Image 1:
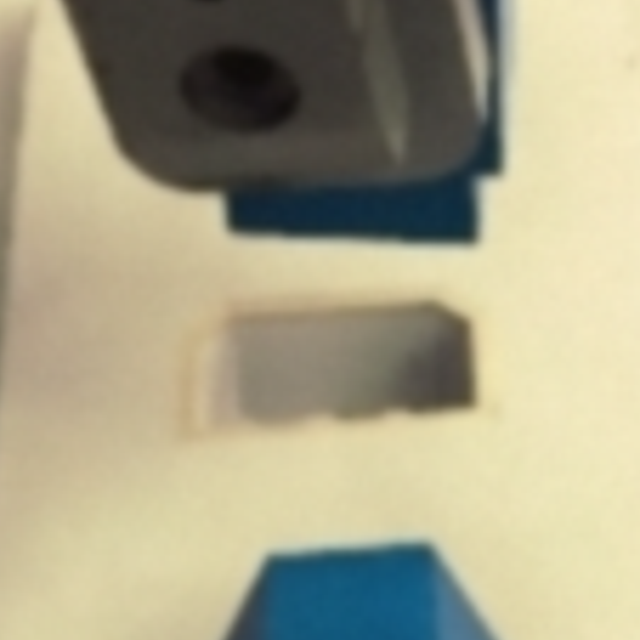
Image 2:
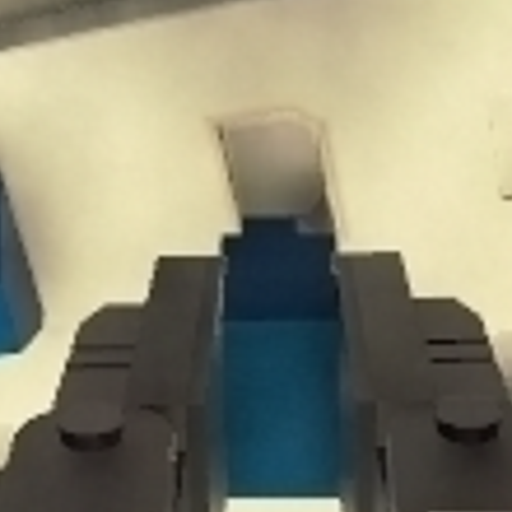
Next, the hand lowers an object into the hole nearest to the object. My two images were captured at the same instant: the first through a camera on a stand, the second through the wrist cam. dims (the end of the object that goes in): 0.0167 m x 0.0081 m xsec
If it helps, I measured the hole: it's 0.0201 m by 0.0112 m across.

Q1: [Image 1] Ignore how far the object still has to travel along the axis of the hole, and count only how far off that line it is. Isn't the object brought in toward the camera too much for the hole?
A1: Yes

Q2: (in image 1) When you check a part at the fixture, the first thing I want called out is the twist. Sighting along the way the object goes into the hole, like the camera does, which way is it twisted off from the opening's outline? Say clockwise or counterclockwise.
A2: clockwise

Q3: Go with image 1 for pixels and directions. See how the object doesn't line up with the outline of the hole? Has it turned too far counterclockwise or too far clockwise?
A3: clockwise

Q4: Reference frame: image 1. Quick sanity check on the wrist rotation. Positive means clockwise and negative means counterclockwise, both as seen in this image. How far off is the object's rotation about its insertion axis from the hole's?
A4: 10°

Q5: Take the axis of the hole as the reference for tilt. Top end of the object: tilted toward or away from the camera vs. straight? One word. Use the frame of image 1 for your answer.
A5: toward

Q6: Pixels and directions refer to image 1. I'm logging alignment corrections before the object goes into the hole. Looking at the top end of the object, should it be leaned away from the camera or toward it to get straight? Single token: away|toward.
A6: away

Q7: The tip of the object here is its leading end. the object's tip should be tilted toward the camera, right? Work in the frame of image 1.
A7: yes

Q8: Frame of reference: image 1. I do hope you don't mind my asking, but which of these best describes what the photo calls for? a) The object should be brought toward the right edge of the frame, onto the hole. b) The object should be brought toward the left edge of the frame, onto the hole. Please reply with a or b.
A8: b

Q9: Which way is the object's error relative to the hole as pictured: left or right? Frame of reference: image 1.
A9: Right
